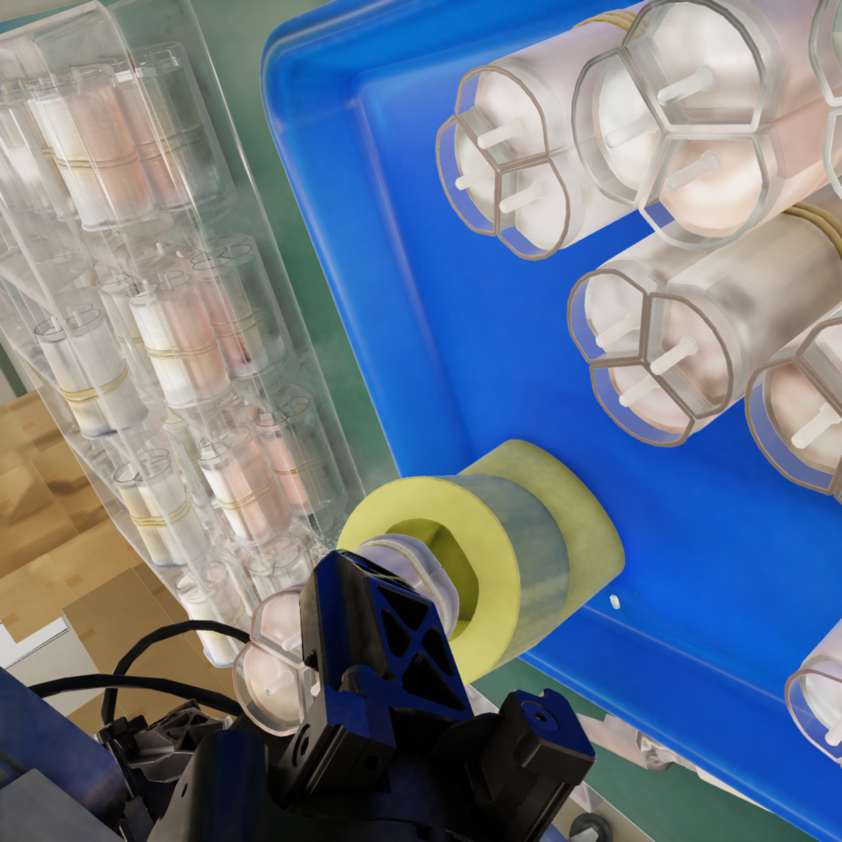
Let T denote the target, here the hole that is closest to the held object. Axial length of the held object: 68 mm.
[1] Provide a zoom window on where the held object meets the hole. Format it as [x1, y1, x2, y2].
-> [150, 390, 570, 810]
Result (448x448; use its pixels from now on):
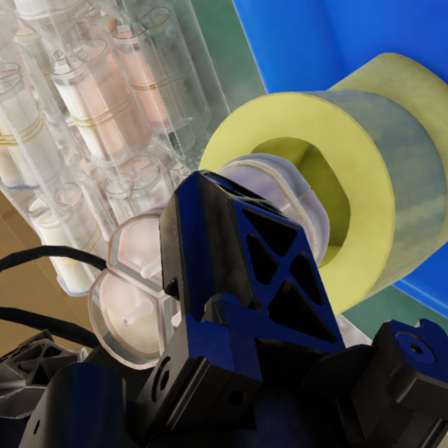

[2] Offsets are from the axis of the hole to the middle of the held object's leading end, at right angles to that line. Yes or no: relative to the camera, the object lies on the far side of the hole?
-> Yes

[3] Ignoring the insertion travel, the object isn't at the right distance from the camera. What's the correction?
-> Bring it closer to the camera.

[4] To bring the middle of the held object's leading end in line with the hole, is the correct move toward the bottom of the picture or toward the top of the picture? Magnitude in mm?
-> Up, 2.4 mm

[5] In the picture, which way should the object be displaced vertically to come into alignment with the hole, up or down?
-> Up

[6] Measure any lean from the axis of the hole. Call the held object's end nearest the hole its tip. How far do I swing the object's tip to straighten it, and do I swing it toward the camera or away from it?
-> 8.0°, toward the camera

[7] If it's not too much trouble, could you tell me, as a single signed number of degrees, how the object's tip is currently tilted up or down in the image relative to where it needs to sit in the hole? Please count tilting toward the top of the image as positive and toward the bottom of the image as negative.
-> +8.0°

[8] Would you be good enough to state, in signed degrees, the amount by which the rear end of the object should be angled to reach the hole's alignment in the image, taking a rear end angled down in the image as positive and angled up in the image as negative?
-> -8.0°

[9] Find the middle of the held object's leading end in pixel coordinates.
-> x=263, y=222

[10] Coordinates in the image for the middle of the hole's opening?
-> x=287, y=206

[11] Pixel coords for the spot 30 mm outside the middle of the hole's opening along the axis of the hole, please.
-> x=232, y=221

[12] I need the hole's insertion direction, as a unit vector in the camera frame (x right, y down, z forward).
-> [0.48, 0.04, 0.88]

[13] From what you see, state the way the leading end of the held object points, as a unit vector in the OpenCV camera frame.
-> [0.31, -0.04, 0.95]

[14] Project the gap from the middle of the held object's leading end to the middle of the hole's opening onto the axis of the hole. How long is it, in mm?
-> 10.0 mm

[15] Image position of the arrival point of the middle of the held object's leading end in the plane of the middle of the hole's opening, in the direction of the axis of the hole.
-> x=280, y=217

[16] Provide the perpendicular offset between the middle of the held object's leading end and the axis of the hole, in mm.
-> 4.1 mm
